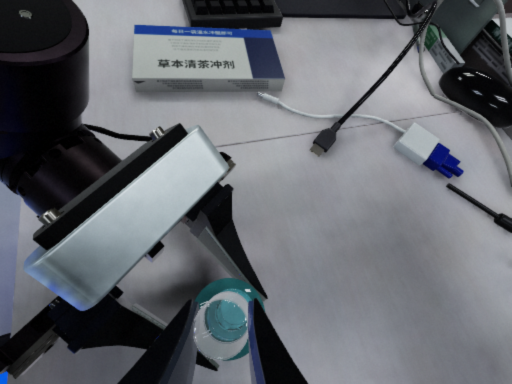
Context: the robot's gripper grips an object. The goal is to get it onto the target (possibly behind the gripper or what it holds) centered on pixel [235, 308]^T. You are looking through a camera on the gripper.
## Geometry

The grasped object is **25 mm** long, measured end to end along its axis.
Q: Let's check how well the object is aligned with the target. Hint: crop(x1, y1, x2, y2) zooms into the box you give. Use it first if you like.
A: crop(170, 270, 270, 370)
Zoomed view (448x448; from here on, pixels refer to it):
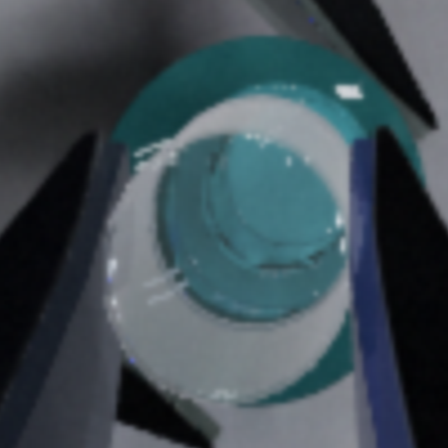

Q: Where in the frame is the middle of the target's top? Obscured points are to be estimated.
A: (295, 170)

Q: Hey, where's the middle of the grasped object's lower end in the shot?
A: (257, 210)

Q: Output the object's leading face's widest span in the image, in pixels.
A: 236 px

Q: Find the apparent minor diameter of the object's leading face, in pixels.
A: 216 px

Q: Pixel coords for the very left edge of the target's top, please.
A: (224, 169)

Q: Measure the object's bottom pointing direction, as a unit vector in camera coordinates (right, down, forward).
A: [-0.01, 0.27, 0.96]

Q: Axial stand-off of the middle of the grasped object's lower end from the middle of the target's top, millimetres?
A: Can't tell exactly from nearly end-on: about 4 to 19 mm. A side view would settle it.

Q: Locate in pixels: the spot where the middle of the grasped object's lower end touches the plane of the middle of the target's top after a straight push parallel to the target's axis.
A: (251, 218)

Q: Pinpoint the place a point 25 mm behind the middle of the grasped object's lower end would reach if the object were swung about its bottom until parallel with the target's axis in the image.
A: (276, 187)

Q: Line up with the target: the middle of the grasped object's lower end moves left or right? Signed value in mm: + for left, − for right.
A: -4

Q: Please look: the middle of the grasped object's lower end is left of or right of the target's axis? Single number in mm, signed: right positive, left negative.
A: -4

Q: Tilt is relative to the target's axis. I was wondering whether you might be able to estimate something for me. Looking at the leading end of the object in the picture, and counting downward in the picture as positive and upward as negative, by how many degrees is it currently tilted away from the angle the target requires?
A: -12°

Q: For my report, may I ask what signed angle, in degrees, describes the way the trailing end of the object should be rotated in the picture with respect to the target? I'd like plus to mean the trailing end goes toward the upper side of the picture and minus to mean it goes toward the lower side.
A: +12°

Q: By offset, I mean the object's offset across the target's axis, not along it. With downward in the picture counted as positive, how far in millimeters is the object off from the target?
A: +5 mm

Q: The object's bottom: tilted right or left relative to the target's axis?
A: Right
